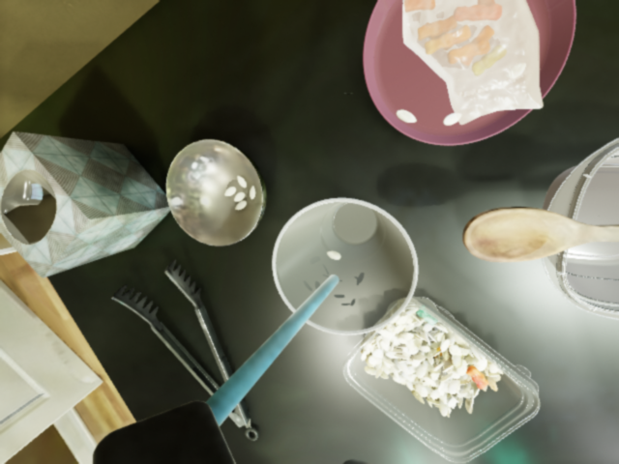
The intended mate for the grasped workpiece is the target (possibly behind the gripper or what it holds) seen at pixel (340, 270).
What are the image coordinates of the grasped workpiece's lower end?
(334, 279)
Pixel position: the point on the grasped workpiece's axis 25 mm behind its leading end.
(322, 292)
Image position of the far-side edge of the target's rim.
(322, 328)
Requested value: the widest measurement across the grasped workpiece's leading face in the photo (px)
11
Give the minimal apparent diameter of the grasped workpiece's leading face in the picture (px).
10
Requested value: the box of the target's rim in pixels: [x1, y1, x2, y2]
[275, 202, 414, 332]
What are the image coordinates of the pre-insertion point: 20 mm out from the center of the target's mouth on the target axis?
(337, 282)
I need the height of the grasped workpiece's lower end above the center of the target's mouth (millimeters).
10
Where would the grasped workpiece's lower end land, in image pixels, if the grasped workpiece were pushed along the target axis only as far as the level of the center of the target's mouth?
(336, 273)
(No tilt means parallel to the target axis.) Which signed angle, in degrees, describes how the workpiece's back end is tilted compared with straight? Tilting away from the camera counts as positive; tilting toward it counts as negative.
-2°
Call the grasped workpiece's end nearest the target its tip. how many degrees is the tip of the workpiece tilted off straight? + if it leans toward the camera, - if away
-2°
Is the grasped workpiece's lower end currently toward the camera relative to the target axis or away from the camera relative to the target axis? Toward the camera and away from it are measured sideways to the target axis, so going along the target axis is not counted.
away
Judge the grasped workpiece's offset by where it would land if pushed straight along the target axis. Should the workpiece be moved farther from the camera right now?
No
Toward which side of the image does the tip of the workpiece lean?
Right
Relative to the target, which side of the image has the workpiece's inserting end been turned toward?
Right
